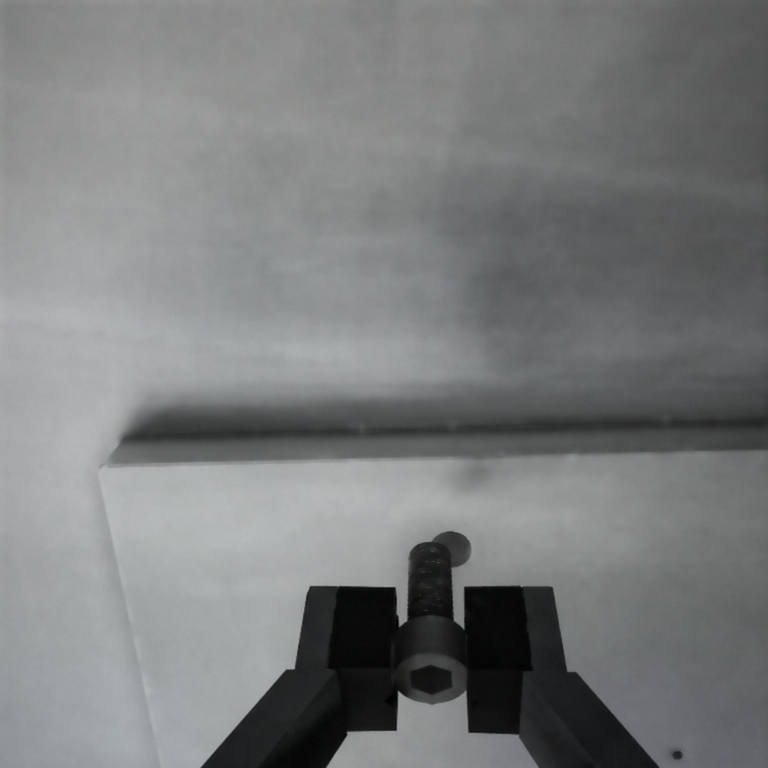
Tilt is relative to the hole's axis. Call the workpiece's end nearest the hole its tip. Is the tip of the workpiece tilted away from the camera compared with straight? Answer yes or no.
no
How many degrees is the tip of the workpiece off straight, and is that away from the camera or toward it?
10°, toward the camera
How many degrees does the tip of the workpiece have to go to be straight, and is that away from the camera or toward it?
10°, away from the camera
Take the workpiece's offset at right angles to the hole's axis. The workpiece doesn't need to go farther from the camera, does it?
Yes, it does.
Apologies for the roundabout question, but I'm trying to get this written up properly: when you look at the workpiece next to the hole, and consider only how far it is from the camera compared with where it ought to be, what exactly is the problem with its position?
It's too close to the camera
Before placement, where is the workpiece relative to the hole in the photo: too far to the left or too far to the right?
It's too far to the left.
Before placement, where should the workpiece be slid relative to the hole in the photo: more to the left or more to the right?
It should be slid more to the right.
